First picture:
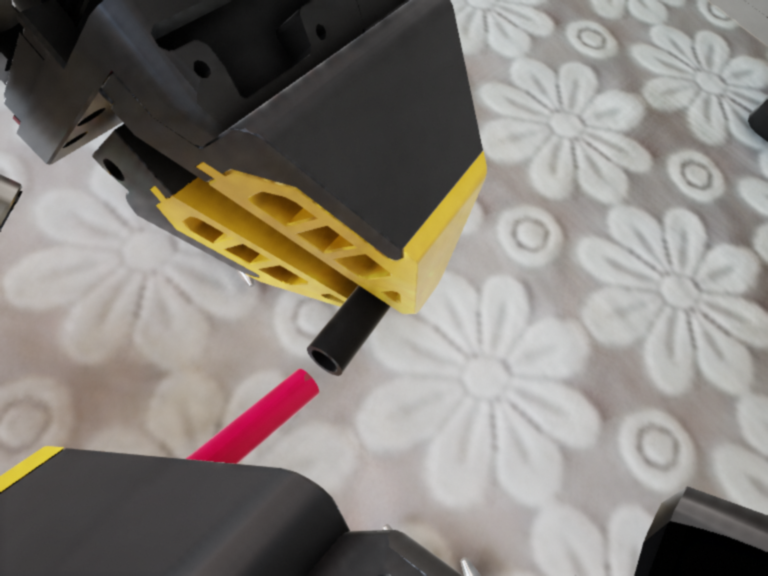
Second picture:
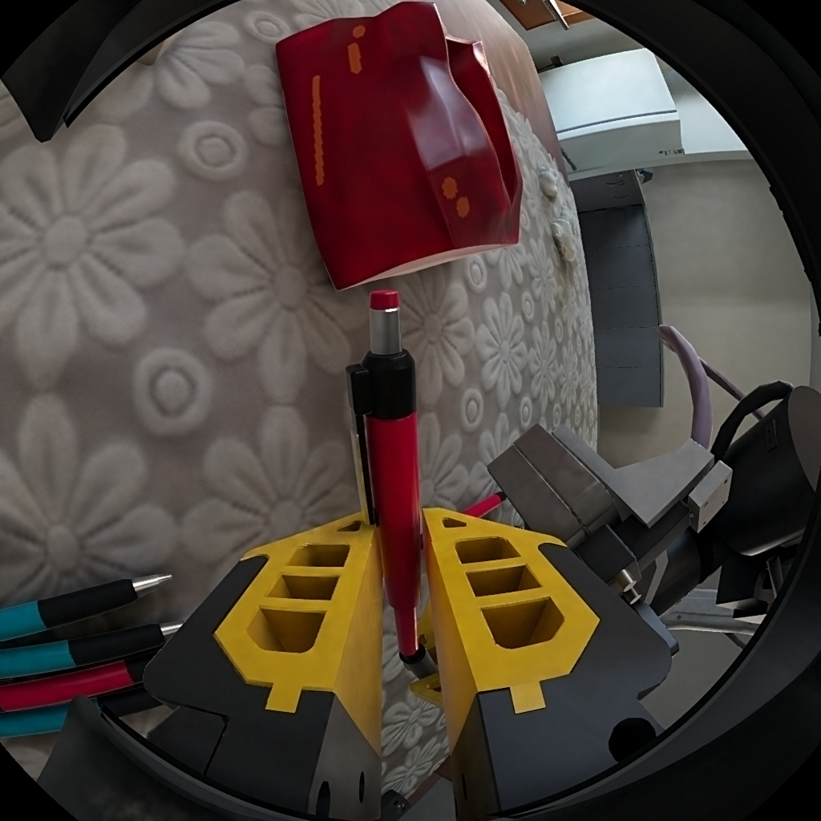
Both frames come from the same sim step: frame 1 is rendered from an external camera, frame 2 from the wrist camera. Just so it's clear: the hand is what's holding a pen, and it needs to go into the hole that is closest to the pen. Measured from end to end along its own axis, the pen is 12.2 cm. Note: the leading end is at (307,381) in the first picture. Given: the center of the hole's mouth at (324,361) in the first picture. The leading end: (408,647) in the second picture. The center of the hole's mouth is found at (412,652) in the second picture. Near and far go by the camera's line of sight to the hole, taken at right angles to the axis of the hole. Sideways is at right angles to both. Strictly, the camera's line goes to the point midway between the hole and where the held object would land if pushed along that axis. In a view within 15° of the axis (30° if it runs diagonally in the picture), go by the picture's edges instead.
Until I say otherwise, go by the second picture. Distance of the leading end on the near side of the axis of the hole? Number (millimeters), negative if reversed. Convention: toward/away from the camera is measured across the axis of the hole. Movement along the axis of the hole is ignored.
0
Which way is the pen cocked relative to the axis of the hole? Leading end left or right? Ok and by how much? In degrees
Left, 12.8 deg
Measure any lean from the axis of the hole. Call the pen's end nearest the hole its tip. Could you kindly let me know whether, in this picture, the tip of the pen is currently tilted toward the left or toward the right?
The tip is tilted toward the left.
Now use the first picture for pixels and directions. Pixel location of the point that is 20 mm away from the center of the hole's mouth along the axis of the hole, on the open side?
(269,430)
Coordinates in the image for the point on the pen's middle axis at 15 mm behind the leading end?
(255,424)
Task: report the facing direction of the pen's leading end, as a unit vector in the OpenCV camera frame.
[0.66, -0.50, 0.56]
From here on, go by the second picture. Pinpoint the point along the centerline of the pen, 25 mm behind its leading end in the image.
(405,613)
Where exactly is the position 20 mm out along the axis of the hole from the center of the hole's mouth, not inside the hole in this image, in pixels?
(398,633)
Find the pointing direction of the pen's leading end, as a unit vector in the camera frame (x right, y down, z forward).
[0.03, 0.90, 0.43]
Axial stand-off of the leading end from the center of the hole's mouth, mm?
6 mm
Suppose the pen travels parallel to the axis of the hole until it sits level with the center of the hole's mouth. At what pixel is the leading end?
(412,652)
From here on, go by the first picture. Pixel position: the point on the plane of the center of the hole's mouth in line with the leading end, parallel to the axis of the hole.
(324,361)
